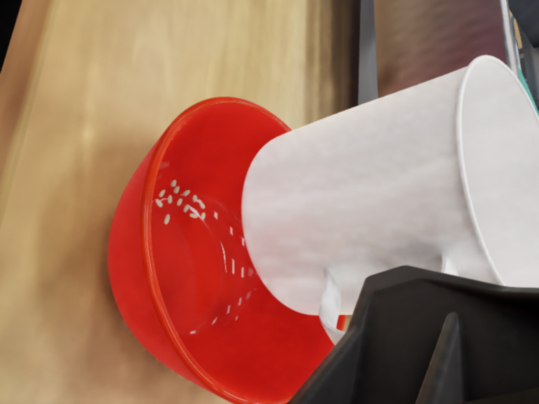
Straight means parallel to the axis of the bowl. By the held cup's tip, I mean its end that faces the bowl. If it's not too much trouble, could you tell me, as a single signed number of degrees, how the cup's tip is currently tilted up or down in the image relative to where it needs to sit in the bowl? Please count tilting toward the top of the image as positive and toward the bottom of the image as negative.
+1.8°
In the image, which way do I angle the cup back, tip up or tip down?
Tip down
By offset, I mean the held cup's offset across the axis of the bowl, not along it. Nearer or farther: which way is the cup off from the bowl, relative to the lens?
Farther
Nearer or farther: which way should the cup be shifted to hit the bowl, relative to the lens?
Nearer
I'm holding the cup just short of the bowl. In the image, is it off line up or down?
up
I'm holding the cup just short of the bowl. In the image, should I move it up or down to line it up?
down
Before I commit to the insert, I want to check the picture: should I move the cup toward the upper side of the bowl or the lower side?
Move it toward the lower side in the picture.
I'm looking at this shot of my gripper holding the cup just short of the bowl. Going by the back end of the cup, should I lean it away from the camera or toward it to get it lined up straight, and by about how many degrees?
Away from the camera, 4.4°
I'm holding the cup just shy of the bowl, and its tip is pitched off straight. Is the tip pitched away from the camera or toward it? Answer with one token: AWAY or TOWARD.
AWAY
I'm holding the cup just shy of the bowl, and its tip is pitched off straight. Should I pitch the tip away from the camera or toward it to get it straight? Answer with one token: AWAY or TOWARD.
TOWARD
